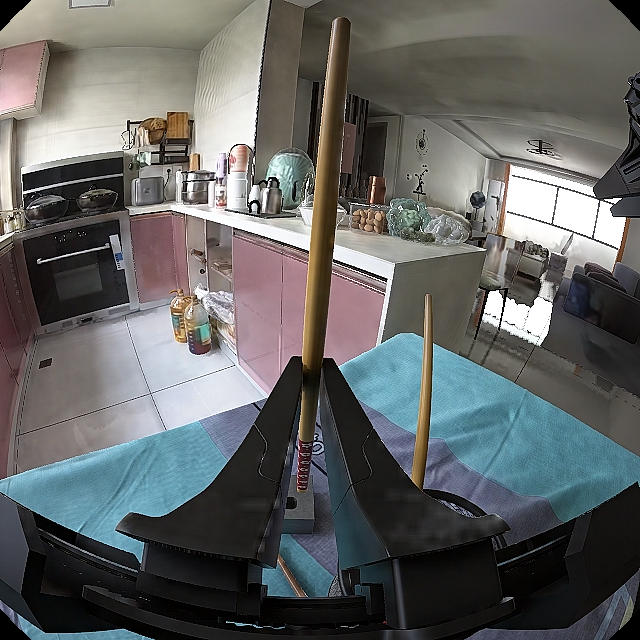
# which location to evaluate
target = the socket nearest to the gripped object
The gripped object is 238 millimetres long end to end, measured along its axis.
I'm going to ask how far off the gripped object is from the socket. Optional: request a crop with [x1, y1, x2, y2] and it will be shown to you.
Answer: [250, 440, 350, 540]
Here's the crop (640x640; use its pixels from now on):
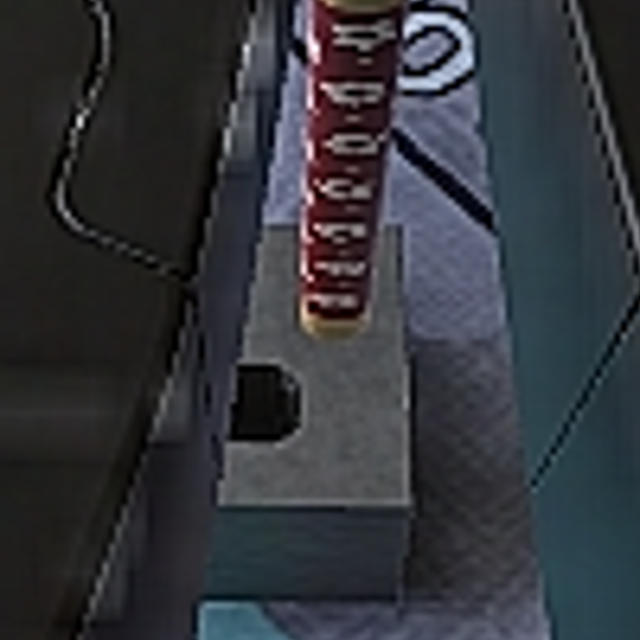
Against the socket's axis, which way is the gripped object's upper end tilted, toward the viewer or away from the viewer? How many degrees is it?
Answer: 12° toward
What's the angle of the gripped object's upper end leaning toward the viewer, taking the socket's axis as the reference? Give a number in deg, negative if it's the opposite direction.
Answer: +12
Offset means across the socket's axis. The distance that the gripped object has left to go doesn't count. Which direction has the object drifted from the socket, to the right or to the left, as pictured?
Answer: It has drifted to the right.
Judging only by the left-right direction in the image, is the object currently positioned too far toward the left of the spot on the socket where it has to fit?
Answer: No
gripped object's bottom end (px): [335, 312]
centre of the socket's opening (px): [252, 403]
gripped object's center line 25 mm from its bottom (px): [340, 238]
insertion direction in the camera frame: [-0.08, 0.89, 0.45]
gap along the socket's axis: 19 mm
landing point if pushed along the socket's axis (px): [328, 390]
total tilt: 12°
